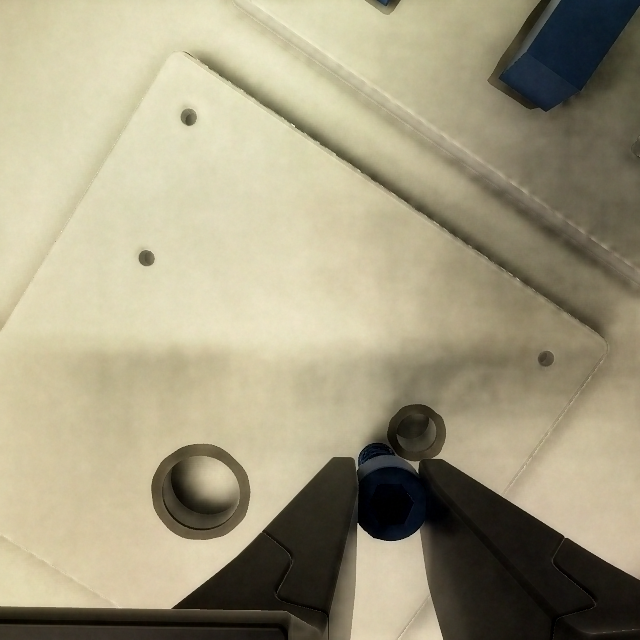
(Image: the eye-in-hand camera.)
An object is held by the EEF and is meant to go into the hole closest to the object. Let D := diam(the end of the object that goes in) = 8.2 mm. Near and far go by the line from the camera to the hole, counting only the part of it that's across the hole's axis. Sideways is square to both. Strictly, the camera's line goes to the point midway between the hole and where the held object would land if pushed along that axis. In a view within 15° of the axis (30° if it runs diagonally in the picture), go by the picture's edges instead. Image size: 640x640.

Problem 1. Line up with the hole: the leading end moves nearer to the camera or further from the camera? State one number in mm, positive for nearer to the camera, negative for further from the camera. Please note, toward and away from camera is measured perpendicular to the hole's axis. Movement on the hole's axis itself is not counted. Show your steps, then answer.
Leading end at (376, 460), hole at (416, 433)
Gap along the axis ≈ 2.3 mm
Pushed straight in, it lands at (375, 457)
Its miss has a component of 7.8 px further from the camera
Scale that way ≈ 4.45 px/mm
Offset = 7.8 / 4.45 = 1.8 mm
Answer: 1.8

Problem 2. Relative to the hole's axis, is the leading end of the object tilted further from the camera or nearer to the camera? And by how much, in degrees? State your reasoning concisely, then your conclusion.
If it were straight, the object would be seen about 21° from end-on
It's seen about 15° from end-on
Its back end leans 21 - 15 = 6° nearer to the camera, so its leading end points further from the camera
Answer: further, 6°

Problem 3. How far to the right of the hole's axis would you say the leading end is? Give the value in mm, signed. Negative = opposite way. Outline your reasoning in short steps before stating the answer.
Leading end at (376, 460), hole at (416, 433)
Gap along the axis ≈ 2.3 mm
Pushed straight in, it lands at (375, 457)
Its miss has a component of 46.9 px to the left
Scale that way ≈ 4.6 px/mm
Offset = 46.9 / 4.6 = 10.2 mm
Answer: -10.2

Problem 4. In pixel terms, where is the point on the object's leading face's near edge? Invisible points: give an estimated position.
(369, 442)

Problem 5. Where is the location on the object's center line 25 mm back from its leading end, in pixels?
(389, 498)

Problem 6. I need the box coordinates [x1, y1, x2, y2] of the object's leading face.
[357, 442, 395, 479]

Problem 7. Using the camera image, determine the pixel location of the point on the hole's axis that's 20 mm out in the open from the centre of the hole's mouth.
(434, 466)

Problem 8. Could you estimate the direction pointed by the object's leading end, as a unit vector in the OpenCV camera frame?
[0.01, -0.02, 1.00]

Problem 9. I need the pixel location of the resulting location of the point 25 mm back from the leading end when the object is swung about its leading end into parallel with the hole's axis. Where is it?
(390, 511)
